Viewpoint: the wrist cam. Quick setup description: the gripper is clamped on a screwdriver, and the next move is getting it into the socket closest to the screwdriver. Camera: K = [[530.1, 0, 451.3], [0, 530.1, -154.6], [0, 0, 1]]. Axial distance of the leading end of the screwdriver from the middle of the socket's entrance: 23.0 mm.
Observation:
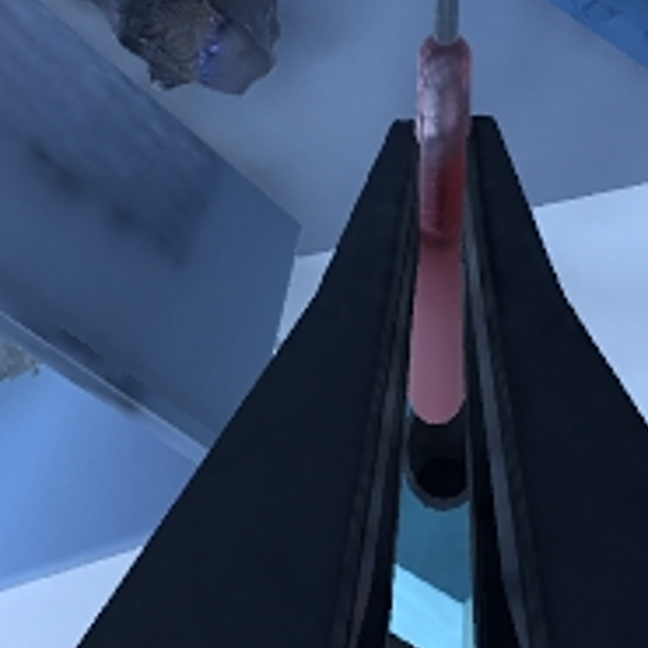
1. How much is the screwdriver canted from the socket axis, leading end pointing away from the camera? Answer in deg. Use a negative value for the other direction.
-1
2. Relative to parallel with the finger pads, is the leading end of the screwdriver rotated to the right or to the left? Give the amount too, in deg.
0°
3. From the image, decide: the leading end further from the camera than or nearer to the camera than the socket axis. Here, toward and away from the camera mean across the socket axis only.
nearer
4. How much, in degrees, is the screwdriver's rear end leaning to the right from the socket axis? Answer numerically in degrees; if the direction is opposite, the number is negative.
0
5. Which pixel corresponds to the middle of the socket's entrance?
(443, 445)
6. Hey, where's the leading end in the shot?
(436, 391)
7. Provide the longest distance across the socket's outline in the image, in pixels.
101
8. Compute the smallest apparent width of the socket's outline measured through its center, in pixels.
72
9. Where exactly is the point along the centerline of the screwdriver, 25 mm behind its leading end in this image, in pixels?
(438, 305)
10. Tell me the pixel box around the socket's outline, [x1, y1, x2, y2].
[407, 398, 479, 498]
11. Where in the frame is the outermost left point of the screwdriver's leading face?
(409, 391)
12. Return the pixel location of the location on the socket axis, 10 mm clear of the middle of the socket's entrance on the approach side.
(444, 417)
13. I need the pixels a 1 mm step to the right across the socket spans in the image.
4.6
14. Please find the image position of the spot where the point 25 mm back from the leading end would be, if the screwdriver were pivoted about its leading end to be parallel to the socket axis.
(437, 308)
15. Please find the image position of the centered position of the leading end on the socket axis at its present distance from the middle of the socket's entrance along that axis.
(445, 379)
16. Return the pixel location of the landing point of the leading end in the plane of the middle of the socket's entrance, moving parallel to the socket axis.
(435, 457)
